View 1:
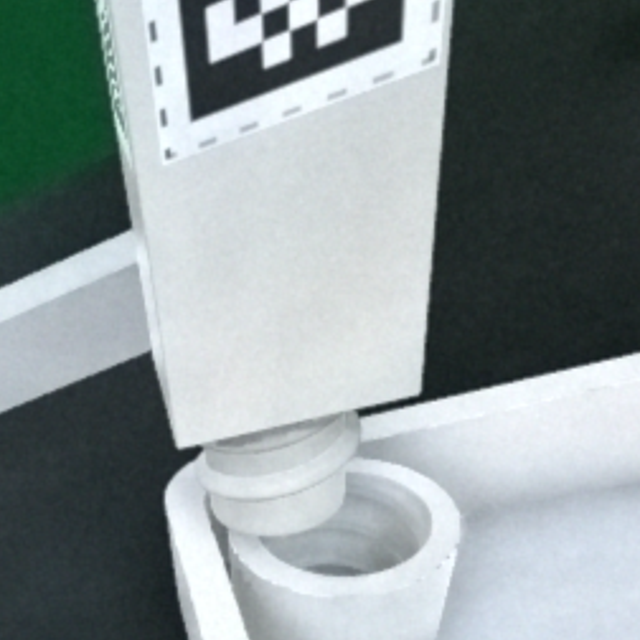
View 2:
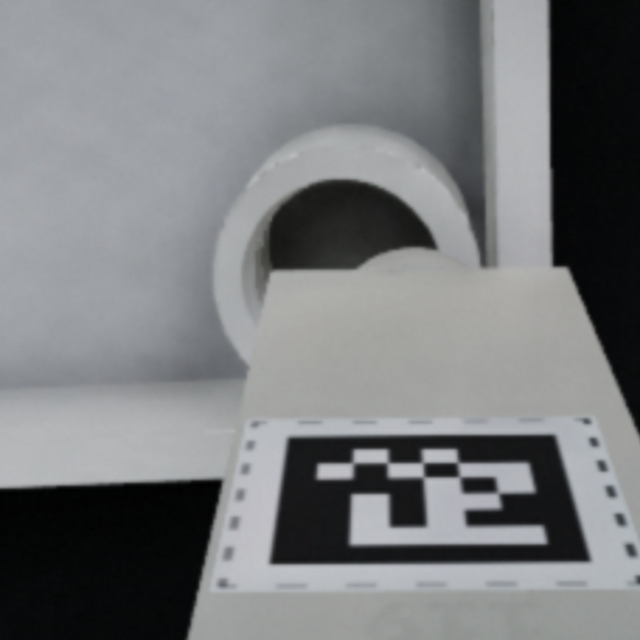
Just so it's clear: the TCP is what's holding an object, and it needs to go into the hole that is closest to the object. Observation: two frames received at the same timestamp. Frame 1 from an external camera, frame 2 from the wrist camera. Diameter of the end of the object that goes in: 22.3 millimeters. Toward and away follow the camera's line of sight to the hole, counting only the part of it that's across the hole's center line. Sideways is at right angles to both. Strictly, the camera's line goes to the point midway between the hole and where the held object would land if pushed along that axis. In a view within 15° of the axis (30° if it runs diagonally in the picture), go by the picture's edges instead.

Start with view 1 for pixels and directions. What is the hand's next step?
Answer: Swing the object's rear end 2° to the right and 5° toward the viewer, pivoting on its leading end. Move the object 10 mm to the right and 3 mm toward the viewer. Then push it straight in.
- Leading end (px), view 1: [275, 502]
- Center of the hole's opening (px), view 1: [339, 521]
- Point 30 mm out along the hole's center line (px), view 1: [351, 374]
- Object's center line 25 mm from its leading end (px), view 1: [268, 378]
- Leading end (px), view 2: [412, 325]
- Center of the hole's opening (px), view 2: [342, 280]
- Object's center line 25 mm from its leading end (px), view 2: [418, 403]
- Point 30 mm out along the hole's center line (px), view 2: [331, 339]
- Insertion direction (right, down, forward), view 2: [0.03, -0.31, 0.95]
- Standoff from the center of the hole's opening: 2 mm
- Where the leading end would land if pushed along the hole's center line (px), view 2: [412, 321]
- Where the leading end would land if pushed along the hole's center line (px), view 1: [275, 510]
